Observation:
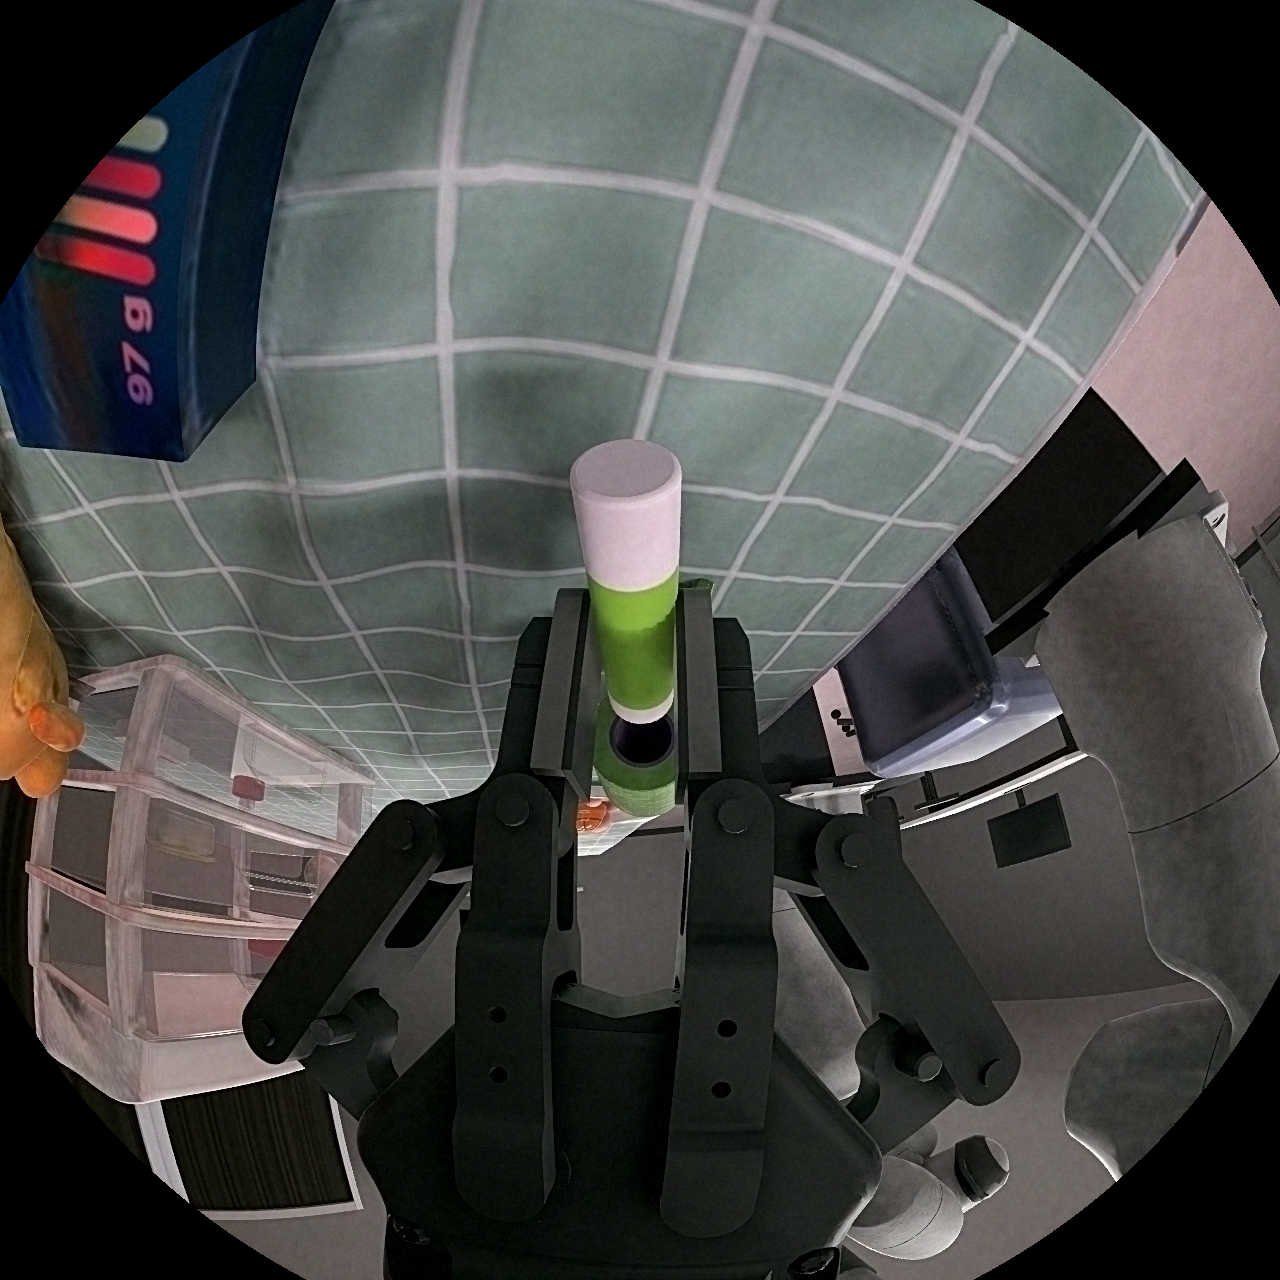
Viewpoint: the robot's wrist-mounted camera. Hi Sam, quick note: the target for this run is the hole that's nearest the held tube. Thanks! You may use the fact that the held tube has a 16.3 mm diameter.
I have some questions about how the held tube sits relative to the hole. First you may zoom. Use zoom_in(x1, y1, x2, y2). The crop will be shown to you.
zoom_in(430, 500, 740, 810)
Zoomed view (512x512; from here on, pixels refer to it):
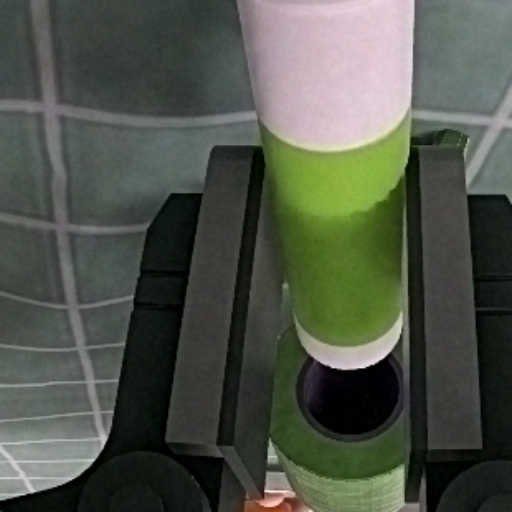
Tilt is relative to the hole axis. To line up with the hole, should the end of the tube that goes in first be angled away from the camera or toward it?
away
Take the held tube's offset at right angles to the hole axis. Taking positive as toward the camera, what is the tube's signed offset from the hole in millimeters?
-2 mm
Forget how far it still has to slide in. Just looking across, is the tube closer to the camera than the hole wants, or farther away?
farther away
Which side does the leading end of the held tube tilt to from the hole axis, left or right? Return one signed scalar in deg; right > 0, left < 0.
1
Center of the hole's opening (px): [351, 389]
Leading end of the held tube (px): [349, 323]
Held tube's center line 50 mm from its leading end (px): [332, 98]
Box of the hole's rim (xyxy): [303, 344, 399, 434]
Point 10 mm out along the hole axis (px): [350, 370]
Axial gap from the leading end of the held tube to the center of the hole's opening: 0.026 m
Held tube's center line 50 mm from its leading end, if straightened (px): [339, 129]
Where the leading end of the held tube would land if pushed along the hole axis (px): [352, 378]
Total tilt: 5°
